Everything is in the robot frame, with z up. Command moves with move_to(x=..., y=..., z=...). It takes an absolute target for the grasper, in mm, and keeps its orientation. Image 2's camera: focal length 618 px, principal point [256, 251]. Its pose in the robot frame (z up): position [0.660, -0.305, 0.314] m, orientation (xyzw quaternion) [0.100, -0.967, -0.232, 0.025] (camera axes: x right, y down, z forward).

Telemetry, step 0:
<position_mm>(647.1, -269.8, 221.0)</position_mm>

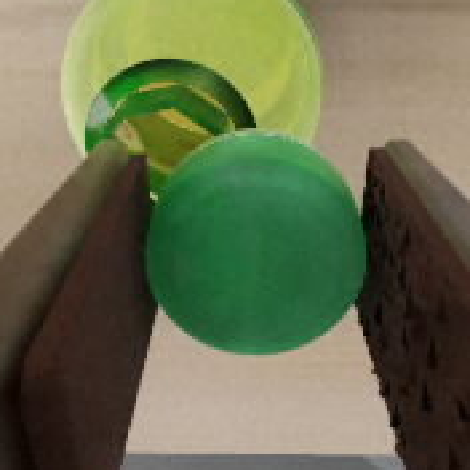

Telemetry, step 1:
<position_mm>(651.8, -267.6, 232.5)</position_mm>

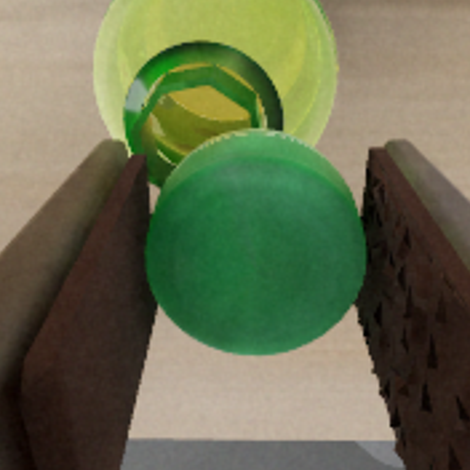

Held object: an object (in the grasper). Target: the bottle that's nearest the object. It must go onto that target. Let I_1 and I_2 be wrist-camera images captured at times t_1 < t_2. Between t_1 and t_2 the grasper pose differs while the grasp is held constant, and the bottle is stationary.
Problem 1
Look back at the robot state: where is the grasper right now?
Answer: (651.8, -267.6, 232.5)

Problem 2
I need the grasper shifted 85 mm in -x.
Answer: move_to(x=566.8, y=-267.6, z=232.5)
